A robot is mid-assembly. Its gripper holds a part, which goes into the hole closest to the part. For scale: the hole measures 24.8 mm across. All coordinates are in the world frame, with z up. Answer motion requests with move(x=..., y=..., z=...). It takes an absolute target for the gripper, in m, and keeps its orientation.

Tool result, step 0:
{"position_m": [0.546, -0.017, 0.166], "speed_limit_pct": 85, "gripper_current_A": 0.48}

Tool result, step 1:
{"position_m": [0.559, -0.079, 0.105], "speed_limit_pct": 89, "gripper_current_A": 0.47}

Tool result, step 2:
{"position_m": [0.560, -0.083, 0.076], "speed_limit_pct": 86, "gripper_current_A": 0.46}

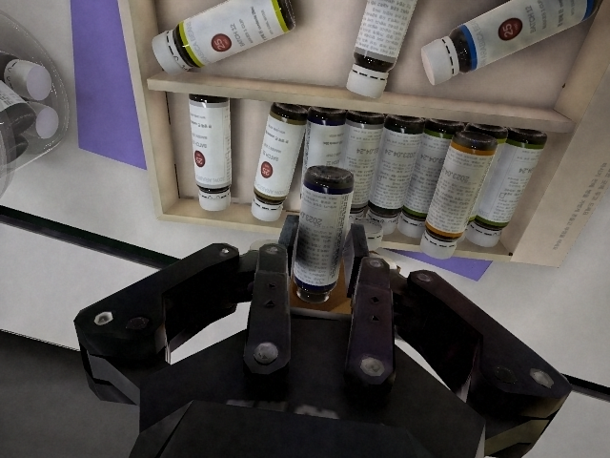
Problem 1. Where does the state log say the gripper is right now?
[0.560, -0.083, 0.076]

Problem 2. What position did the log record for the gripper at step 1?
[0.559, -0.079, 0.105]

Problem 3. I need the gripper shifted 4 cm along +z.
move(x=0.560, y=-0.083, z=0.116)
